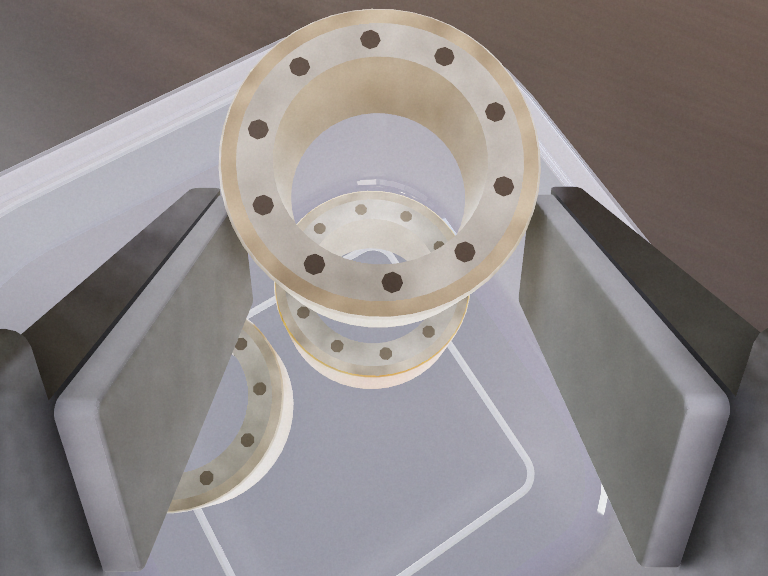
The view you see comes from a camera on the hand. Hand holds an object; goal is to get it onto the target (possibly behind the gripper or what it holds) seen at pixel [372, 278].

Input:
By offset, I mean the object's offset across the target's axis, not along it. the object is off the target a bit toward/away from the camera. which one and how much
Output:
away, 3.0 mm
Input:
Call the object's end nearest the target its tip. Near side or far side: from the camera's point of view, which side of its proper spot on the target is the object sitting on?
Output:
Far side
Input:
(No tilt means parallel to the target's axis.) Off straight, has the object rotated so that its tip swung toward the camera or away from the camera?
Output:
Away from the camera
